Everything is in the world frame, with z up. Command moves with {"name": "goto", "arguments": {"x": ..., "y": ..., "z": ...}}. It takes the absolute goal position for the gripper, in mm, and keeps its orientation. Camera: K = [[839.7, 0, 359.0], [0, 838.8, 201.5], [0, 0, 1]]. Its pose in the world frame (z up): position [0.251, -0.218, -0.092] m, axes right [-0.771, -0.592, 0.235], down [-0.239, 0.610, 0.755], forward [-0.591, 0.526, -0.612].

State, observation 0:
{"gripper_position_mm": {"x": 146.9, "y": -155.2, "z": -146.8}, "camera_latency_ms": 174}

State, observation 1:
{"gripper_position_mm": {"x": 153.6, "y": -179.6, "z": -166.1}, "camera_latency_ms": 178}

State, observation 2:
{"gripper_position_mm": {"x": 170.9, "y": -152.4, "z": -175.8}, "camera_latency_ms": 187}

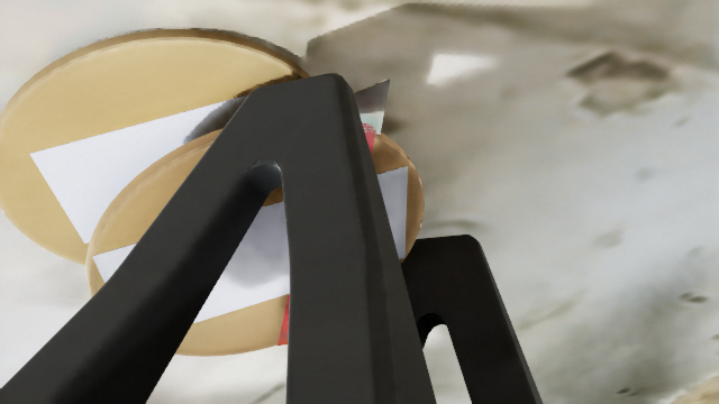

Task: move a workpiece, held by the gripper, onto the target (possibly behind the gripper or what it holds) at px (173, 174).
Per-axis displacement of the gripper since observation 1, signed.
{"x": 17.3, "y": 27.2, "z": -9.7}
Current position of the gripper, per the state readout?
{"x": 170.9, "y": -152.4, "z": -175.8}
